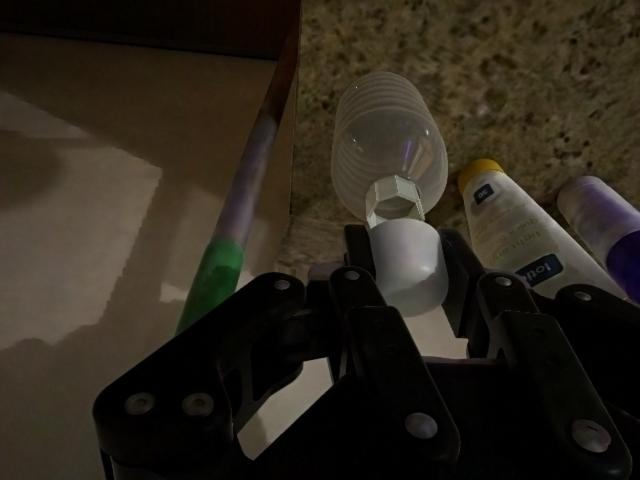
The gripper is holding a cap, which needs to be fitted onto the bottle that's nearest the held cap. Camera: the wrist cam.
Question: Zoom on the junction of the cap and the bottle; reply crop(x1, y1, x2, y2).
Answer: crop(310, 170, 480, 340)
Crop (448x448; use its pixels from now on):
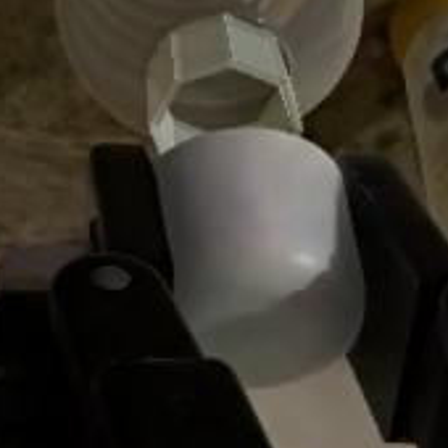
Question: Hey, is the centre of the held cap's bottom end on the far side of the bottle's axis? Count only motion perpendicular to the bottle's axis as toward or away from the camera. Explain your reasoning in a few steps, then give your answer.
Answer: Leading end at (237, 204), bottle at (225, 129)
Gap along the axis ≈ 26.1 mm
Pushed straight on, it lands at (224, 118)
Its miss has a component of 10.4 px towards the camera
Scale that way ≈ 5.89 px/mm
Offset = 10.4 / 5.89 = 1.8 mm
Answer: No
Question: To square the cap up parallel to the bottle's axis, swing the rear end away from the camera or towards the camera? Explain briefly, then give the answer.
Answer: If it were straight, the cap would be seen about 30° from end-on
It's seen about 46° from end-on
Its rear end leans 46 - 30 = 16° away from the camera, so its leading end points towards the camera
Answer: Towards
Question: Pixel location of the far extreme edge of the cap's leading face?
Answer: (247, 274)
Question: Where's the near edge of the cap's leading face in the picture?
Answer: (225, 126)
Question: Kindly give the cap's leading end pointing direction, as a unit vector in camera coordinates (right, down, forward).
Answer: [0.01, -0.70, 0.71]
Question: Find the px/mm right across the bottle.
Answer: 6.7
